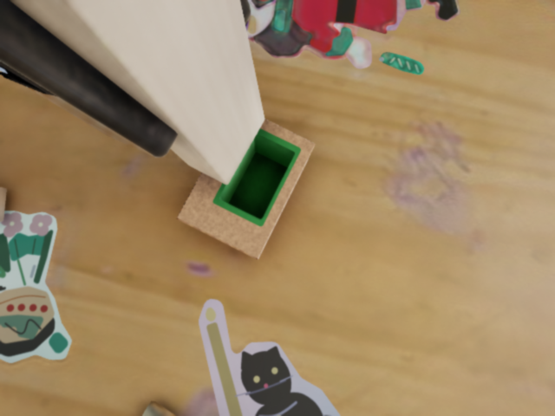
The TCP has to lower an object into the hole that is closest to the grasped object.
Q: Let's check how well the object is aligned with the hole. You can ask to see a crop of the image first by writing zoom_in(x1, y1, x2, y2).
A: zoom_in(70, 0, 400, 330)
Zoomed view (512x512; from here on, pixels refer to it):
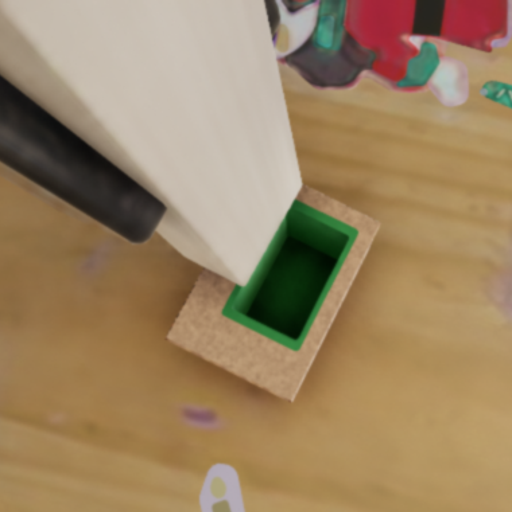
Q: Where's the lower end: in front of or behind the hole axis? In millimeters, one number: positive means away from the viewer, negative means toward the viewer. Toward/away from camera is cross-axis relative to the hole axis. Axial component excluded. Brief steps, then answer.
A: Lower end at [243, 220], hole at [291, 271]
Gap along the axis ≈ 7.7 mm
Pushed straight in, it lands at [247, 232]
Its miss has a component of 48.0 px away from the viewer
Scale that way ≈ 4.46 px/mm
Offset = 48.0 / 4.46 = 10.8 mm
=> 10.8
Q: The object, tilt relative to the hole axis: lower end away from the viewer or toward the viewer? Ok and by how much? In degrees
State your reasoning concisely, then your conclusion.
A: If it were straight, the object would be seen about 20° from end-on
It's seen about 24° from end-on
Its upper end leans 24 - 20 = 4° away from the viewer, so its lower end points toward the viewer
=> toward, 4°
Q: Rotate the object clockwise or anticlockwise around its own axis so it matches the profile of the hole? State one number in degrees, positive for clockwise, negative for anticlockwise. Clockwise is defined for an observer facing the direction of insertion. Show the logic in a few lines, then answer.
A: Across its lower end, its midline runs from [213, 272] to [272, 169]
Matched to the hole, that would run from [215, 273] to [271, 169]
So it's rolled about 2° clockwise
=> -2
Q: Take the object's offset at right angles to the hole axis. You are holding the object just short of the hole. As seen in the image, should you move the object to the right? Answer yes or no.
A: Yes
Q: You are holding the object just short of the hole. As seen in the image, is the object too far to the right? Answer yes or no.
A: No
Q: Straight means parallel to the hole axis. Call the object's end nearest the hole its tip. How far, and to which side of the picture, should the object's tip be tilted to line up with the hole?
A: 5° to the left
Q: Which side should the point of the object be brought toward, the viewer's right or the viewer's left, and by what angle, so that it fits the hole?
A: The viewer's left, 5°
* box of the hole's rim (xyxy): [230, 204, 350, 341]
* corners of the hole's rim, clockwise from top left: [285, 204], [350, 236], [296, 341], [230, 308]
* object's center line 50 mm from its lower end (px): [145, 48]
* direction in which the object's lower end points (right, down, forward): [0.05, 0.16, 0.99]
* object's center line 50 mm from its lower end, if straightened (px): [189, 61]
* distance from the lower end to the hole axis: 13.0 mm
